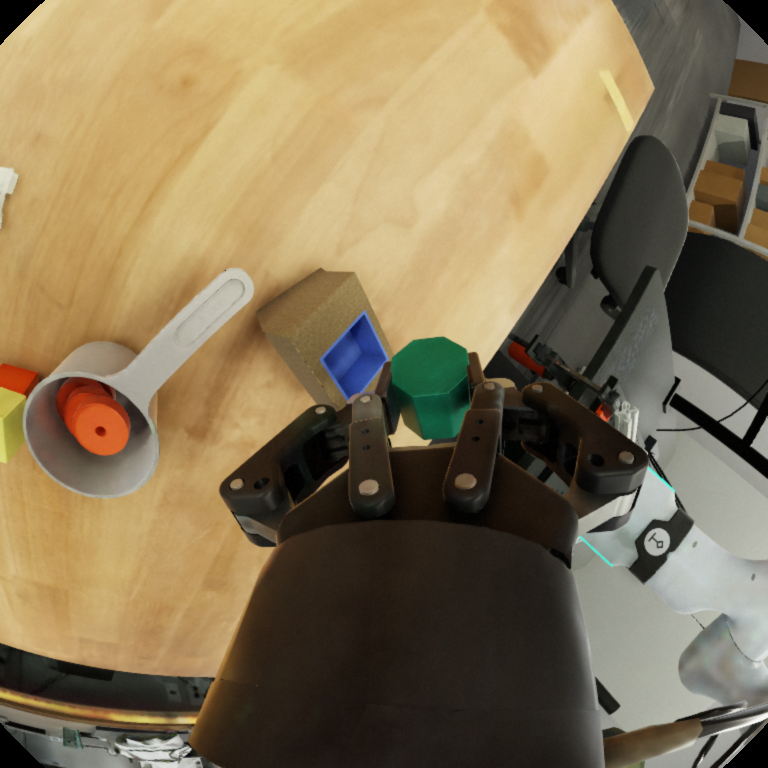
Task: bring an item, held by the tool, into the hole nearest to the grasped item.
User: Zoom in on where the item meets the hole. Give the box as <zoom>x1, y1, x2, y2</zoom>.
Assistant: <zoom>270, 240, 510, 480</zoom>
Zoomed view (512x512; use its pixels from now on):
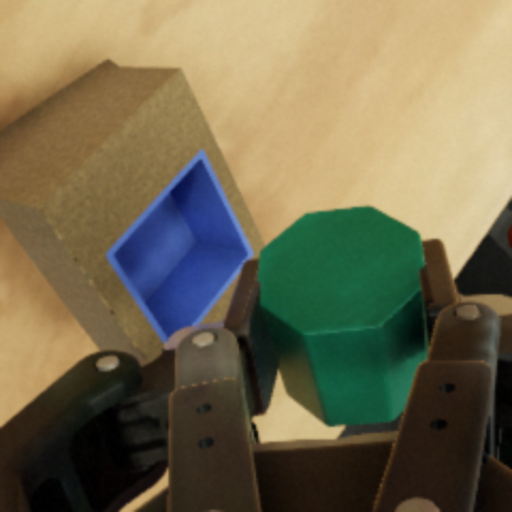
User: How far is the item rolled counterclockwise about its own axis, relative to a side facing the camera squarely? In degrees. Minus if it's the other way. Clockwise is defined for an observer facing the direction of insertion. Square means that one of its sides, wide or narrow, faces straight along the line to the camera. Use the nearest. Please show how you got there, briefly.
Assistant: Across its leading end, its midline runs from (270, 304) to (321, 261)
Square to the camera, that would run from (276, 312) to (316, 252)
So it's rolled about 27° clockwise
So: -27
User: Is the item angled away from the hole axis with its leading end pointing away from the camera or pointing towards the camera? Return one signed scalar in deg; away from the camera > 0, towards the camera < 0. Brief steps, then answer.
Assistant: If it were straight, the item would be seen about 56° from end-on
It's seen about 55° from end-on
Its back end leans 56 - 55 = 1° towards the camera, so its leading end points away from the camera
So: 1
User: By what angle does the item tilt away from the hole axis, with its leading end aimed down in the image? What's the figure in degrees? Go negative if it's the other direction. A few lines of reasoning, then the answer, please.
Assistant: Leading end at (296, 282)
30 mm back along its center line: (385, 340)
If it were straight, that would be at (399, 310)
The difference has a component of 33.3 px down in the image
At about 4.32 px/mm, that's 33.3 / 4.32 = 7.7 mm
Its back end leans asin(7.7 / 30) = 15° that way, so its leading end points up in the image
So: -15
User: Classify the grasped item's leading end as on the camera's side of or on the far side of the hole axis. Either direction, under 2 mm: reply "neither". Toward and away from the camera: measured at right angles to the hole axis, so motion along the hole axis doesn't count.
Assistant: neither
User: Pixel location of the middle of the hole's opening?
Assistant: (187, 254)
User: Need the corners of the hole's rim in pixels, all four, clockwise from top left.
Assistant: (201, 157), (248, 254), (174, 348), (112, 254)
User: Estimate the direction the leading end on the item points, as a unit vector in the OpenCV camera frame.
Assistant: [-0.64, -0.47, 0.61]
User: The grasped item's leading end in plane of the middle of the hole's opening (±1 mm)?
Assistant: No
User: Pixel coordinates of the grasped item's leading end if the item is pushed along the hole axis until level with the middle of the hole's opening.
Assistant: (189, 254)
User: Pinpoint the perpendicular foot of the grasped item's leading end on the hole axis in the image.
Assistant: (293, 282)
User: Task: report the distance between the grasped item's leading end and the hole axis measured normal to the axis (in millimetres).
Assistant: 1.2 mm
